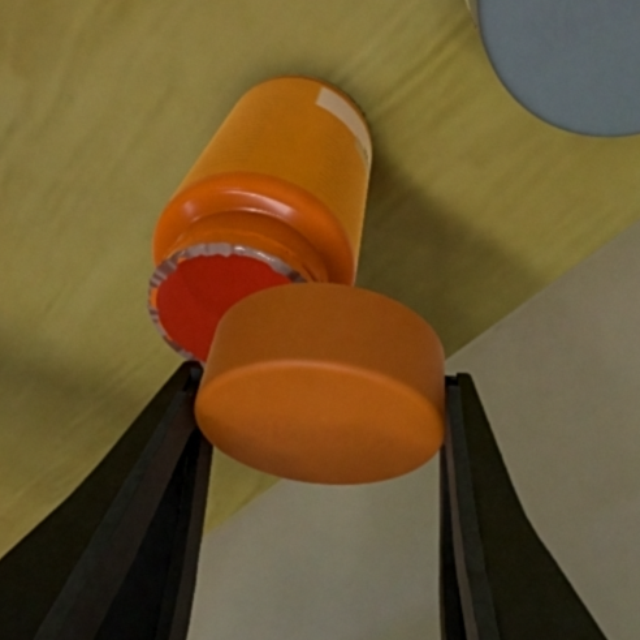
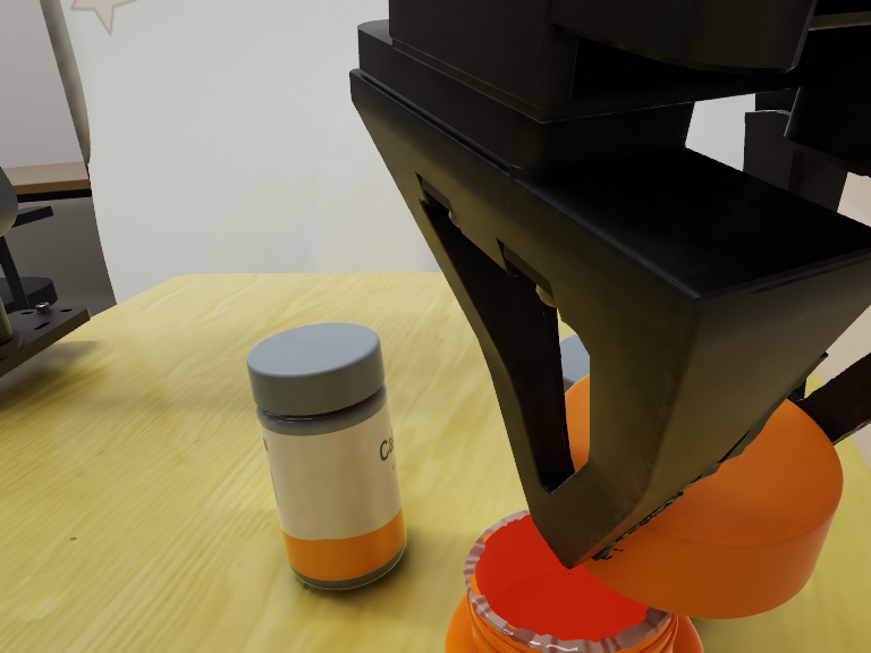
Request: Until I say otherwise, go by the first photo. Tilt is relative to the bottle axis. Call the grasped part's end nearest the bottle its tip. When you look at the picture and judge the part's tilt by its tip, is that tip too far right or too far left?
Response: The tip is too far left.

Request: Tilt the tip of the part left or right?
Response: Right

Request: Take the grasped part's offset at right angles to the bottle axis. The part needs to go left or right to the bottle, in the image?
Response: Left

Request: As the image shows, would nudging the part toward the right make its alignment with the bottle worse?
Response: Yes

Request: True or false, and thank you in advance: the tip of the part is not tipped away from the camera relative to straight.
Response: True

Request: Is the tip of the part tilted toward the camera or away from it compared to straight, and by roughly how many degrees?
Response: Toward the camera, 10.4°
